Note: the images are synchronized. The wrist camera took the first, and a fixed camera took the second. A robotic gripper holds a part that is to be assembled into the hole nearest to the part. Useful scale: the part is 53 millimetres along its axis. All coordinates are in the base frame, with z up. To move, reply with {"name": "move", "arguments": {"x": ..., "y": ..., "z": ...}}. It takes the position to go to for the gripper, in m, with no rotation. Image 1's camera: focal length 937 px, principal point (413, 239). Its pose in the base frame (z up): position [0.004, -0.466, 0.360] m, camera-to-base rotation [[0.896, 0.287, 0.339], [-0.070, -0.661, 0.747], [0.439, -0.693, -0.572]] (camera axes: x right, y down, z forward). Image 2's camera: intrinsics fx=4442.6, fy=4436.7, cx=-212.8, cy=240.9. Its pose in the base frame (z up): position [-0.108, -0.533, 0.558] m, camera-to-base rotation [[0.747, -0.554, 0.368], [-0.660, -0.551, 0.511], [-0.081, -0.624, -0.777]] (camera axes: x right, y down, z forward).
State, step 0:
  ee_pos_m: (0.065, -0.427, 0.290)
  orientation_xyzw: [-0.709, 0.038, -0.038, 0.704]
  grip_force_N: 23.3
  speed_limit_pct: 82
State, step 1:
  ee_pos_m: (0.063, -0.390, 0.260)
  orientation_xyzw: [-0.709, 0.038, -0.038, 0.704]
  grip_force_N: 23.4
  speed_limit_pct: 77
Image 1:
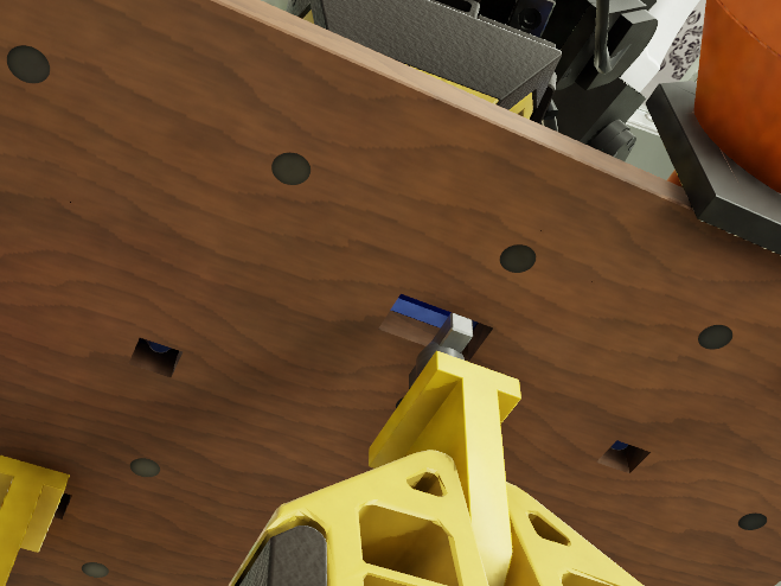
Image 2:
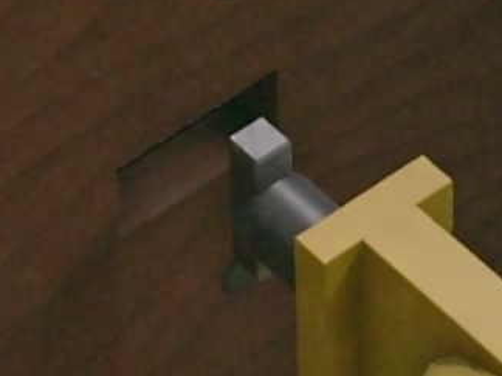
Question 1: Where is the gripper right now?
(0.063, -0.390, 0.260)
